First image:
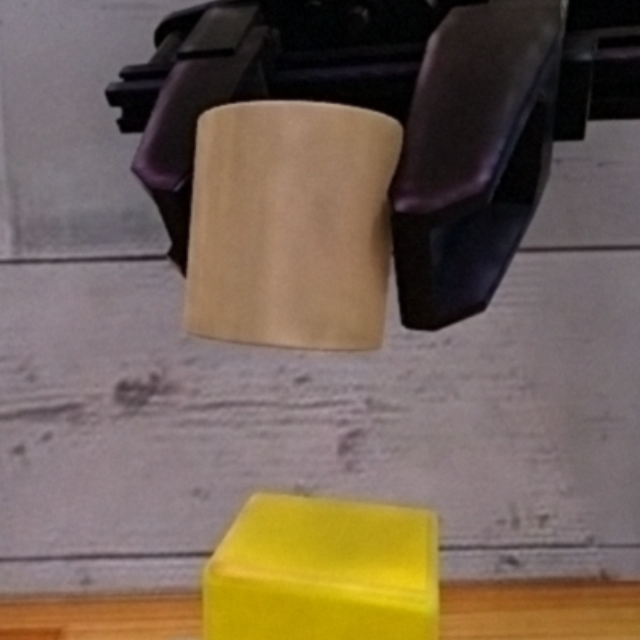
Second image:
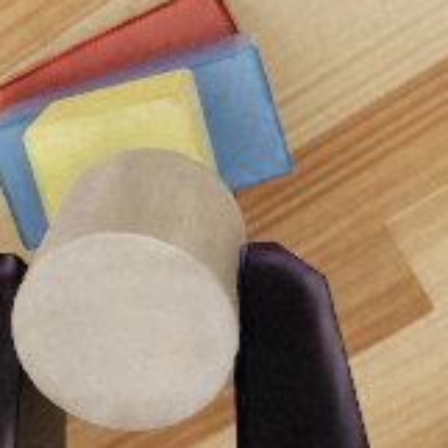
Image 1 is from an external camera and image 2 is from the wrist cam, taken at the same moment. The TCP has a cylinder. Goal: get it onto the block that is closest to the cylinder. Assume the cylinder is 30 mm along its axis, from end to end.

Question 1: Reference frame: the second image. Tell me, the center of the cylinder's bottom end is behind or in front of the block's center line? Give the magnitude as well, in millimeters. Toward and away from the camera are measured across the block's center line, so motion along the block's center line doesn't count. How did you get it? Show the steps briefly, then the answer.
The second image: leading end at (151, 236), block at (122, 189)
The first image: leading end at (280, 338), block at (328, 534)
Let g be the gap along the axis, d the offset away from the second image's camera, and s the offset to the right in the second image
s ≈ 6.6 mm
In the second image it looks 5.0 mm out along the axis: 0.29 g + 0.96 d - 0.06 s = 5.0
In the first image it looks 26.5 mm out along the axis: 0.91 g + 0.33 d + 0.27 s = 26.5
Solving: g = 28.2 mm, d = -2.9 mm
Answer: in front, 2.9 mm

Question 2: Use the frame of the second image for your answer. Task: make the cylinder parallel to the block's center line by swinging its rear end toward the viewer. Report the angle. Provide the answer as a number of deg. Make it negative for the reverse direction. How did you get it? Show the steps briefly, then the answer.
If it were straight, the cylinder would be seen about 19° from end-on
It's seen about 26° from end-on
Its rear end leans 26 - 19 = 7° away from the viewer, so its leading end points toward the viewer
Answer: 7
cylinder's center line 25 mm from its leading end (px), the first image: (295, 160)
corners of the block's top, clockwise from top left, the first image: (252, 488), (438, 507), (439, 601), (199, 567)
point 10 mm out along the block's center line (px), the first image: (329, 468)
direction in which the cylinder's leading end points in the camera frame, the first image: [-0.07, 0.99, 0.09]
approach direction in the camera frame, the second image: [0.07, -0.36, 0.93]
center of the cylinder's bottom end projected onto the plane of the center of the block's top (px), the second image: (163, 185)
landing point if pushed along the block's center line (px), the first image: (281, 526)

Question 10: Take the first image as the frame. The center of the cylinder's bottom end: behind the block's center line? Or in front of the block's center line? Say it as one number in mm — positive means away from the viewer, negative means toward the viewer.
2.1

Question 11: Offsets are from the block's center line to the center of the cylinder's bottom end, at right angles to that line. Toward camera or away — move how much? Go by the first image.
2.1 mm toward the camera.
